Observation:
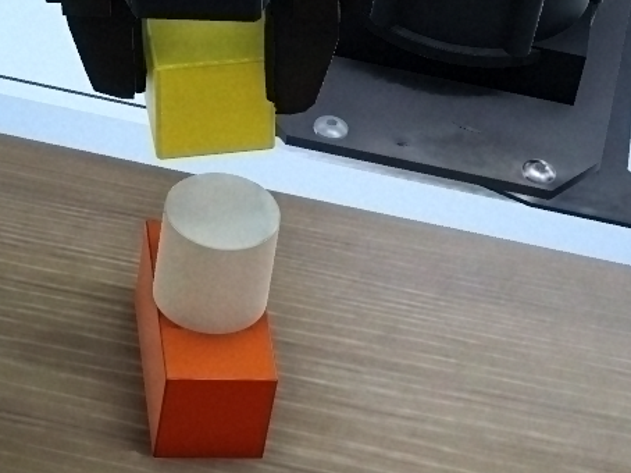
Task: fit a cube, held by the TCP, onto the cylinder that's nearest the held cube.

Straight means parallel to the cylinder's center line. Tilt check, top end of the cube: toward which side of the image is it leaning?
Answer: Left
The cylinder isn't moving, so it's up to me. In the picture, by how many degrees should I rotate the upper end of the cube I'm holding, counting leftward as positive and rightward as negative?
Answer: -7°
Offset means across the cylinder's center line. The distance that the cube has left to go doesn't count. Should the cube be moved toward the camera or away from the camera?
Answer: toward the camera
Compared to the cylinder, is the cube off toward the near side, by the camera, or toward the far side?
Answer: Toward the far side, 2.6 mm.
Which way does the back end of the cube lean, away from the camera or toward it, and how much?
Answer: Toward the camera, 2 degrees.
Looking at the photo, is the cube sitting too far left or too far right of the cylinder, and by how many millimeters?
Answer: Too far left, 7.2 mm
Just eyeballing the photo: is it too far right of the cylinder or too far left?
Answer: It's too far left.
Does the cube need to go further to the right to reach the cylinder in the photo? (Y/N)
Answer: Y
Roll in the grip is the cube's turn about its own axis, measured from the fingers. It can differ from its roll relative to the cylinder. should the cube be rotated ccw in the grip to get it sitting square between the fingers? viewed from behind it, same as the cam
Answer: no
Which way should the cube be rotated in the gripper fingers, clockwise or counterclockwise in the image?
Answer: Clockwise
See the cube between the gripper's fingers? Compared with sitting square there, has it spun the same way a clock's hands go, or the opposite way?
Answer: It has spun the opposite way to a clock's hands, by 11°.
